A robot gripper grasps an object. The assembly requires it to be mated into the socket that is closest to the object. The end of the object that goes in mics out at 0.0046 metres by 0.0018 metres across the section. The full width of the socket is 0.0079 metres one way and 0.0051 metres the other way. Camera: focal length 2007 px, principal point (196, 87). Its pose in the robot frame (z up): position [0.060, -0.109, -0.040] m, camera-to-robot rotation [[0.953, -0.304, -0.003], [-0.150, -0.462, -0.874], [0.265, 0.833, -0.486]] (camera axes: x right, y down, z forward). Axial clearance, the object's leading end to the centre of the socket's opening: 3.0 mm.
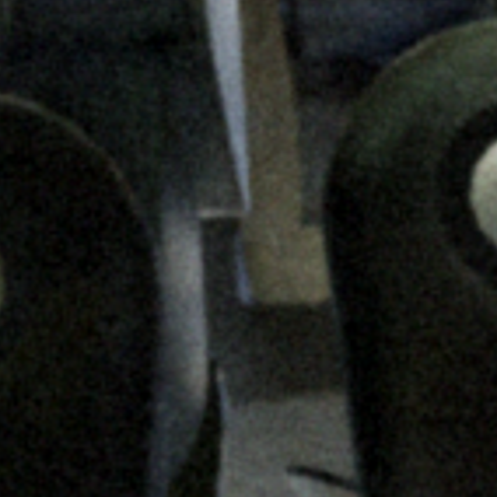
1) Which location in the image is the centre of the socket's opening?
(301, 258)

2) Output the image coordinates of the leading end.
(291, 294)

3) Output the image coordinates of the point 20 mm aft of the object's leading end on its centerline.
(270, 90)

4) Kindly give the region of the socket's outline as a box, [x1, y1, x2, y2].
[233, 214, 371, 304]

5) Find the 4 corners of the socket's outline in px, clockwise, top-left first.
(233, 226), (363, 214), (371, 292), (238, 304)

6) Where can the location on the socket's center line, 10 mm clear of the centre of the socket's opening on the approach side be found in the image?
(289, 186)

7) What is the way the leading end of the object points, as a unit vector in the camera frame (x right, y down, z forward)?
[0.09, 0.59, 0.80]

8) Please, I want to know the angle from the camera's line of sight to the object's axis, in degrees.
30 deg

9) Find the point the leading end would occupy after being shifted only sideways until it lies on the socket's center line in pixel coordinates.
(298, 238)

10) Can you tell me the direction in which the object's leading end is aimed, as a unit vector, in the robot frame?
[-0.09, -0.99, 0.12]

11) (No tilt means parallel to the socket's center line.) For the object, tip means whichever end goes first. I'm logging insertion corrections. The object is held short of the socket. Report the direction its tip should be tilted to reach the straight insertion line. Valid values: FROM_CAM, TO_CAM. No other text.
FROM_CAM

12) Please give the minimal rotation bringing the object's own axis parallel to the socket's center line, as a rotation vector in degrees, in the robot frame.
[7, 0, 3]

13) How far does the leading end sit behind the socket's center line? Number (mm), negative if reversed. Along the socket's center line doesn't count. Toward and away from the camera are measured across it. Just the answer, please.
-3

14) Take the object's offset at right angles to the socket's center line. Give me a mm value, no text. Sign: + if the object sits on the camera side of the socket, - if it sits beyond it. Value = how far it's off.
3

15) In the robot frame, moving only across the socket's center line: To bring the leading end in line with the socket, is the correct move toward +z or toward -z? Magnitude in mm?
-z, 3 mm

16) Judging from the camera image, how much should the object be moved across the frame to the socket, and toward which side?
1 mm toward the right

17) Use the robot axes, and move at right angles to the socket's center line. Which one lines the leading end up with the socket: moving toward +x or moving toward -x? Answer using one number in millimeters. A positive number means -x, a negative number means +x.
-1

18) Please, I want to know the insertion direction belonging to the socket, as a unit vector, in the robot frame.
[-0.04, -1.00, 0.00]

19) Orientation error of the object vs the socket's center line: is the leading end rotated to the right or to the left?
left

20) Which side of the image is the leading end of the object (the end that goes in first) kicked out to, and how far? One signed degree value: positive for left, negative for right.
2°

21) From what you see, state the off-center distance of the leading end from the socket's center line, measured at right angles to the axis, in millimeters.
4 mm
